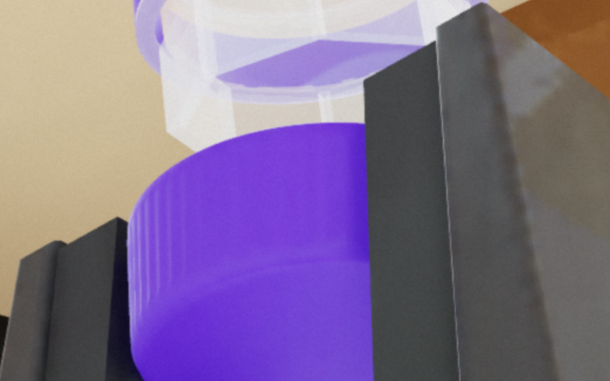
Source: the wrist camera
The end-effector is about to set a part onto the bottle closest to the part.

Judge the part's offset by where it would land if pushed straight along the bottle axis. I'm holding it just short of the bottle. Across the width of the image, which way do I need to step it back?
To the right.

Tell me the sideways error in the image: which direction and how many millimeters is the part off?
Left, 1.9 mm

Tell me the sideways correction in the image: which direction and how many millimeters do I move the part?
Right, 1.9 mm

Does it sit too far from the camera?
Yes.

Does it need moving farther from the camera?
No.

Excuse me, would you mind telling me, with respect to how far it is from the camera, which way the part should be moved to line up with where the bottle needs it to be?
Nearer the camera

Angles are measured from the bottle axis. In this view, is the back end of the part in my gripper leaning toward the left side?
Yes

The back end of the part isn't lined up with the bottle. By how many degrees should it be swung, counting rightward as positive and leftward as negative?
+4°

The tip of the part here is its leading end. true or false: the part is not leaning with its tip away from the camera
false
